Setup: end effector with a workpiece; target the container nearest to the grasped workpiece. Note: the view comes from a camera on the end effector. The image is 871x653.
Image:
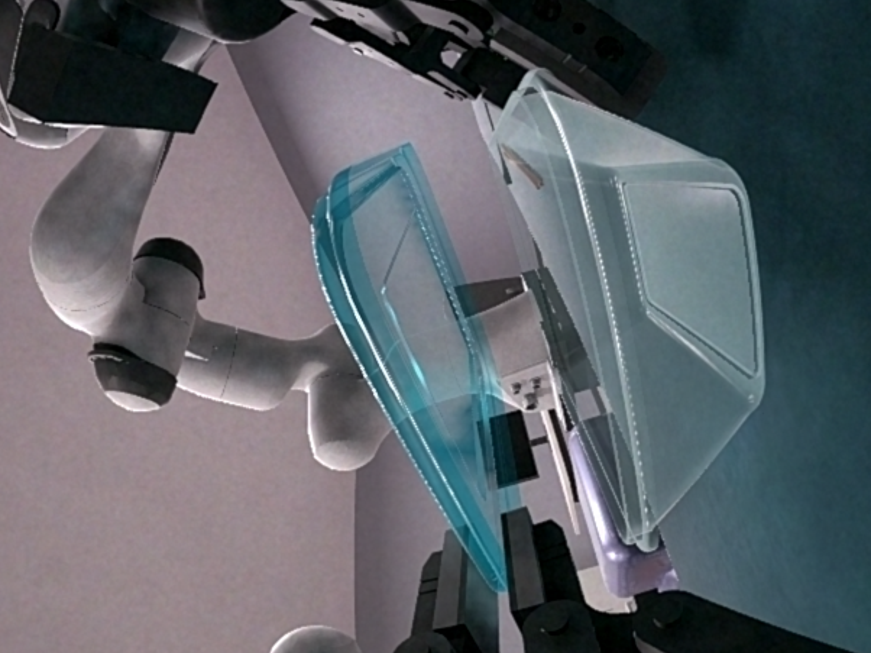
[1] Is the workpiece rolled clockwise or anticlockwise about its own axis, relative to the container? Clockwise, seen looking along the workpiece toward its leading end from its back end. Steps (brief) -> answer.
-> Across its leading end, its midline runs from x=391, y=148 to x=515, y=463
Matched to the container, that would run from x=395, y=148 to x=517, y=476
So it's rolled about 8° clockwise
Answer: Clockwise
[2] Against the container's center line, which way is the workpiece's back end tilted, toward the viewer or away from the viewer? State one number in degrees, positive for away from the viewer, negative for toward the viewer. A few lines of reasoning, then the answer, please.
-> If it were straight, the workpiece would be seen about 96° from end-on
It's seen about 97° from end-on
Its back end leans 97 - 96 = 1° away from the viewer, so its leading end points toward the viewer
Answer: +1
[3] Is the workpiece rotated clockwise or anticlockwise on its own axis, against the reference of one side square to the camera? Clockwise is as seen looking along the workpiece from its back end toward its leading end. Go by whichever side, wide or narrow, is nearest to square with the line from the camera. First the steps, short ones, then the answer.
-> Across its leading end, its midline runs from x=391, y=148 to x=515, y=463
Square to the camera, that would run from x=406, y=159 to x=520, y=500
So it's rolled about 24° clockwise
Answer: Clockwise
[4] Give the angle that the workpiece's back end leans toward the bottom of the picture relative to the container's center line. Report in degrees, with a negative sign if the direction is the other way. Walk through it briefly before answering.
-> Leading end at x=462, y=330
10 mm back along its center line: x=432, y=340
If it were straight, that would be at x=432, y=339
The difference has a component of 1.0 px toward the bottom of the picture
At about 3.16 px/mm, that's 1.0 / 3.16 = 0.3 mm
Its back end leans asin(0.3 / 10) = 2° that way, so its leading end points toward the top of the picture
Answer: +2
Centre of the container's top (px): x=543, y=293
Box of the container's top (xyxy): [486, 67, 636, 575]
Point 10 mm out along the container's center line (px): x=513, y=302
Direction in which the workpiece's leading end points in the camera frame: [0.95, -0.31, -0.10]
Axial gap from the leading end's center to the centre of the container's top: 28.0 mm
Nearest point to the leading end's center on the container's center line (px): x=460, y=318
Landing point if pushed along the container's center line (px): x=548, y=304
